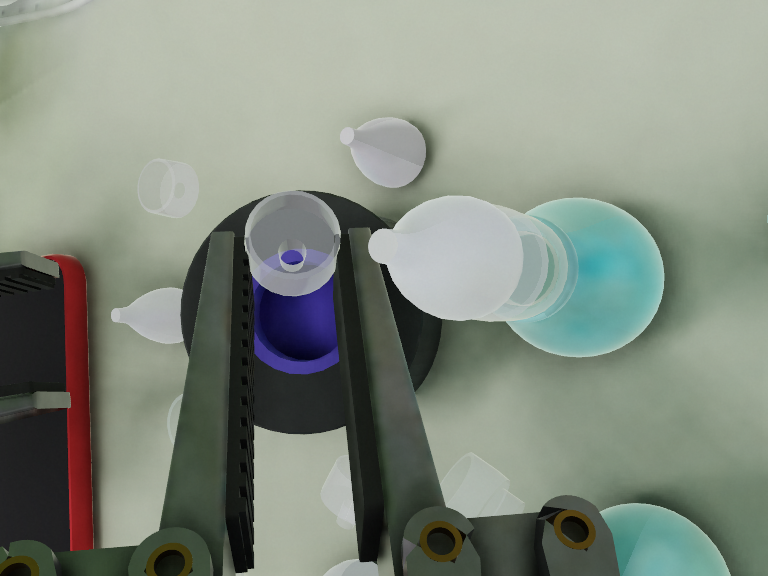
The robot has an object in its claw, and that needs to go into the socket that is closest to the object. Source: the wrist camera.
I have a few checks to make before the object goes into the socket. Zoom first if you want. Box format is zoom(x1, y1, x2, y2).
zoom(130, 90, 480, 440)
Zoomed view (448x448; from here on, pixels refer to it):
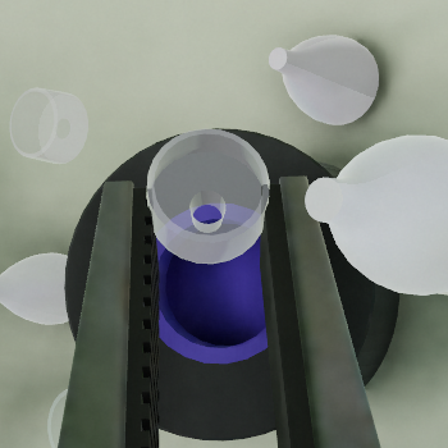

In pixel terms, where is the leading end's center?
(207, 218)

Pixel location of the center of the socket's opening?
(218, 283)

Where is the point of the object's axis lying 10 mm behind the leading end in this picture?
(208, 199)

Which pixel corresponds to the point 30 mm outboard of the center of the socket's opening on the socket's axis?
(191, 277)

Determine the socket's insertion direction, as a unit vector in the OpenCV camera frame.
[0.03, 0.06, 1.00]

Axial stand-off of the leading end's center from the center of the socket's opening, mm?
Can't tell exactly from nearly end-on: about 11 to 30 mm. A look from the side would help.

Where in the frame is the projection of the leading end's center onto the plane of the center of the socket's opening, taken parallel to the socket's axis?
(219, 226)

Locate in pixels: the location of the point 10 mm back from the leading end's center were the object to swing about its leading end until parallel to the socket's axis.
(197, 212)

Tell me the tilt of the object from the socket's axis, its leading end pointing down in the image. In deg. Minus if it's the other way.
13.4

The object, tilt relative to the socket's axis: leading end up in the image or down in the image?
down

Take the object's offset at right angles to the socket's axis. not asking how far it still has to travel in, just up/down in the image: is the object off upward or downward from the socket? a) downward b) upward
b

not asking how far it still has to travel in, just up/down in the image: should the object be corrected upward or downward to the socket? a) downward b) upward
a
